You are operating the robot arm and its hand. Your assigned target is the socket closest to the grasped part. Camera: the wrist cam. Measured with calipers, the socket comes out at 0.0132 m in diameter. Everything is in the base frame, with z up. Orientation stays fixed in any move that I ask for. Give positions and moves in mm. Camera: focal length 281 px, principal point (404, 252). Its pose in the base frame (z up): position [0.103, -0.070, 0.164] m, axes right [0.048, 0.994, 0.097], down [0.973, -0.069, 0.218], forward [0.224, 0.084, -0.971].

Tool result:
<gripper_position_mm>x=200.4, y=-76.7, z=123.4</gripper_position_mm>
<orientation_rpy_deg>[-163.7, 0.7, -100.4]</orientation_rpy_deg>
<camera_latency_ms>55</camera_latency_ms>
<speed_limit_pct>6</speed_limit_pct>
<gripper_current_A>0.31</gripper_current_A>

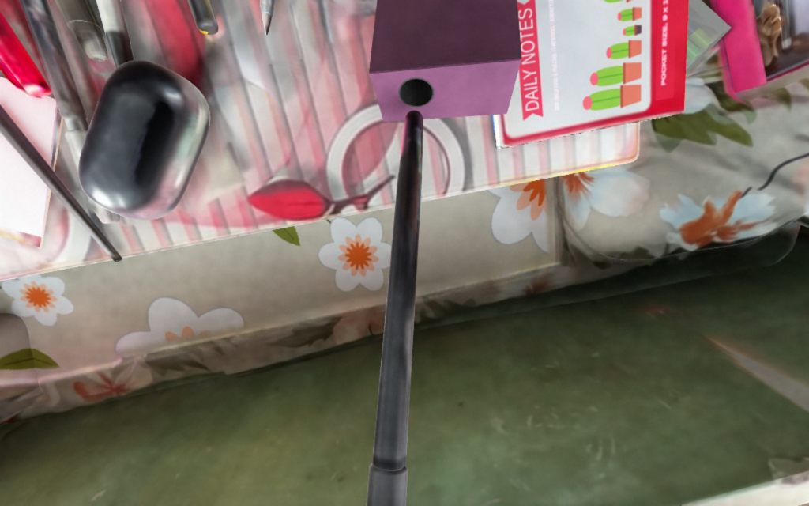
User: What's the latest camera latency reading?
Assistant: 55 ms
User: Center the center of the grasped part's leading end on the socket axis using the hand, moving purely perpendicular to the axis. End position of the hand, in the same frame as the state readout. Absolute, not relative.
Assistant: x=199.0, y=-76.6, z=126.1
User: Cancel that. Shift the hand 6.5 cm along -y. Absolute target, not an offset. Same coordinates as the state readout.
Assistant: x=200.4, y=-141.7, z=123.4
